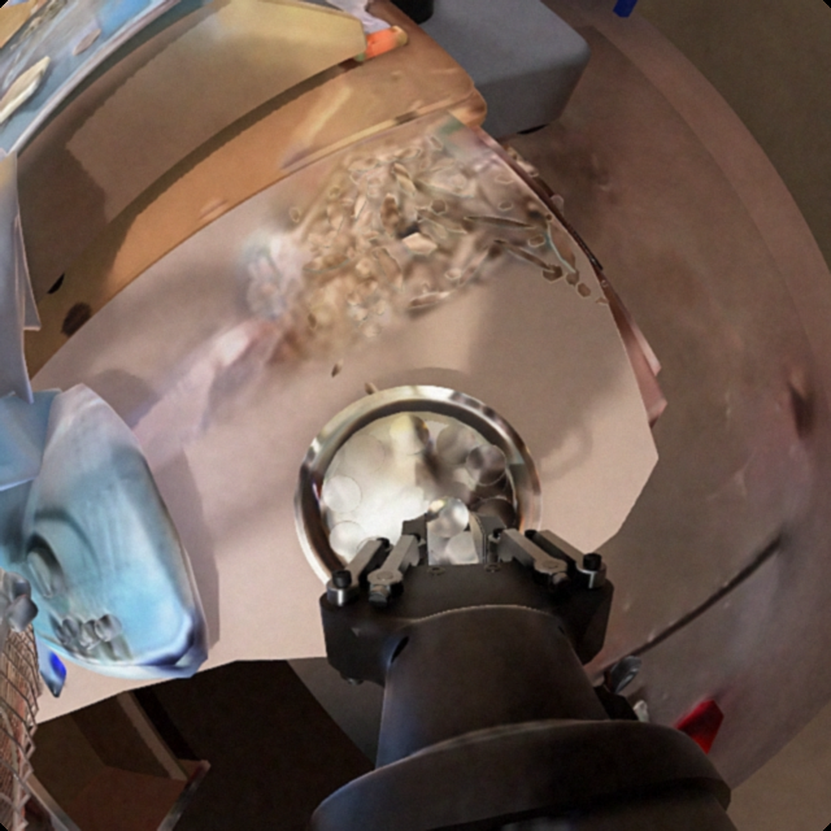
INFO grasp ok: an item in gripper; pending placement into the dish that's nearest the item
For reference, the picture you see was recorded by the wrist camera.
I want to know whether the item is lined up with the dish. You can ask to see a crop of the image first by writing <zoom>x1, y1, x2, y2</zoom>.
<zoom>230, 250, 670, 690</zoom>
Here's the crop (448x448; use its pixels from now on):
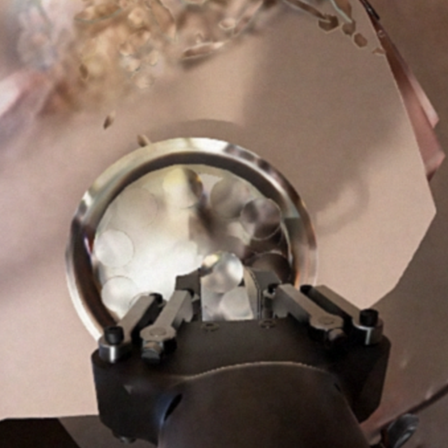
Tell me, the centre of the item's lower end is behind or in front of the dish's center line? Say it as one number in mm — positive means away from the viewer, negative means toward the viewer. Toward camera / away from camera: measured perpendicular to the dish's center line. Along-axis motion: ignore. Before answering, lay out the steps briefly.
Leading end at (221, 271), dish at (191, 269)
Gap along the axis ≈ 1.5 mm
Pushed straight in, it lands at (221, 271)
Its miss has a component of 6.9 px away from the viewer
Scale that way ≈ 1.68 px/mm
Offset = 6.9 / 1.68 = 4.1 mm
So: 4.1
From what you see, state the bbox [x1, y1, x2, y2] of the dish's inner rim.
[73, 146, 309, 375]
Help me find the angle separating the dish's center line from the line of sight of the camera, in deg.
15
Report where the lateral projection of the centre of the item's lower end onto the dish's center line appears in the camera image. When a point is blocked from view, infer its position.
(191, 269)
